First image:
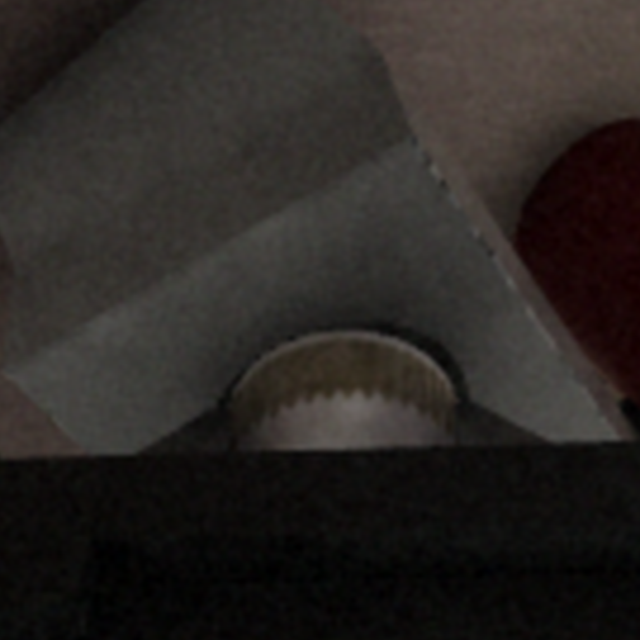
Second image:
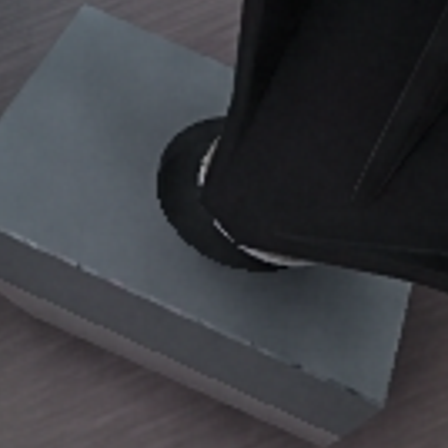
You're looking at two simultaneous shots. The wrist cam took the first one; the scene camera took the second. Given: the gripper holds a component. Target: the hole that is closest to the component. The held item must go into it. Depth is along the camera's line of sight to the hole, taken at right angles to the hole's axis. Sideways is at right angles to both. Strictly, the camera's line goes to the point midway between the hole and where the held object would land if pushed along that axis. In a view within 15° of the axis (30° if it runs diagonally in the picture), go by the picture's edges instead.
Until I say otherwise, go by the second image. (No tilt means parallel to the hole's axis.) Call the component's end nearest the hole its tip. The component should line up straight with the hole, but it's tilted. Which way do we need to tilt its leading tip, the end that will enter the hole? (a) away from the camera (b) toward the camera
a
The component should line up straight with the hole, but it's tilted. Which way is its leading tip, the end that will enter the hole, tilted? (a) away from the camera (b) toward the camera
b
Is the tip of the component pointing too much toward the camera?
Yes
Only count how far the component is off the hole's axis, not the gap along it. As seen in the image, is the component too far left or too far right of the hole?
Too far right
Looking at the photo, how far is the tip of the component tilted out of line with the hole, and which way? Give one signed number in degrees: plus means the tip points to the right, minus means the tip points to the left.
-4°
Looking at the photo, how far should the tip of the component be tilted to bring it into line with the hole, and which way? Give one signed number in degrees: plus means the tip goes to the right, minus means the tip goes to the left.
4°
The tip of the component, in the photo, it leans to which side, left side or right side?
left
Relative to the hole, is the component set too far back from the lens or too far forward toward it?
Too far forward toward the lens, 2 mm.
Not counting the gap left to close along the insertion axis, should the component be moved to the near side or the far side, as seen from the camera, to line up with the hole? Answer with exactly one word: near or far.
far
